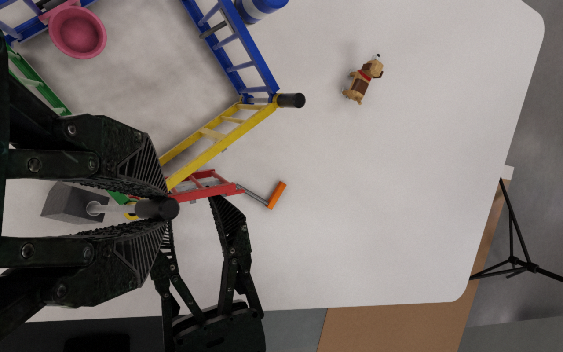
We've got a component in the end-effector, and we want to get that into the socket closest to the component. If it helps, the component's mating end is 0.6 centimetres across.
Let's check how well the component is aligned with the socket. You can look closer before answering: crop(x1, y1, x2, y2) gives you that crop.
crop(40, 160, 140, 260)
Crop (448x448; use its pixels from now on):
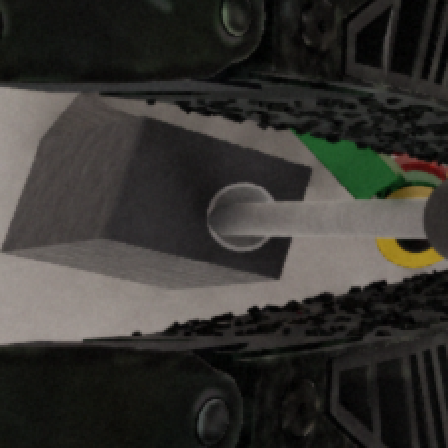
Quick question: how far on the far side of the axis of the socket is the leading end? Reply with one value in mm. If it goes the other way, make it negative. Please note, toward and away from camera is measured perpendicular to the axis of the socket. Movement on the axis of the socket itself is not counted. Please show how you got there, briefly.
Leading end at [217, 219], socket at [243, 216]
Gap along the axis ≈ 0.9 mm
Pushed straight in, it lands at [215, 219]
Its miss has a component of 28.5 px toward the camera
Scale that way ≈ 5.34 px/mm
Offset = 28.5 / 5.34 = 5.3 mm
Answer: -5.3
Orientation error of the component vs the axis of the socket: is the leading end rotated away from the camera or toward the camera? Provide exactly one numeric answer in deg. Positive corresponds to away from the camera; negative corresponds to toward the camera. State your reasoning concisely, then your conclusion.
Leading end at [217, 219]
50 mm back along its center line: [311, 218]
If it were straight, that would be at [360, 199]
The difference has a component of 48.1 px toward the camera
At about 5.69 px/mm, that's 48.1 / 5.69 = 8.5 mm
Its tail end leans asin(8.5 / 50) = 10° that way, so its leading end points away from the camera
Answer: 10
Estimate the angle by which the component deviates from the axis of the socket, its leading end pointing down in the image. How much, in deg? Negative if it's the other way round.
-2
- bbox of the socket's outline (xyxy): [211, 186, 273, 246]
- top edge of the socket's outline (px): [239, 186]
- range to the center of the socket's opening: 33.4 cm
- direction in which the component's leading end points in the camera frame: [-0.73, 0.07, 0.68]
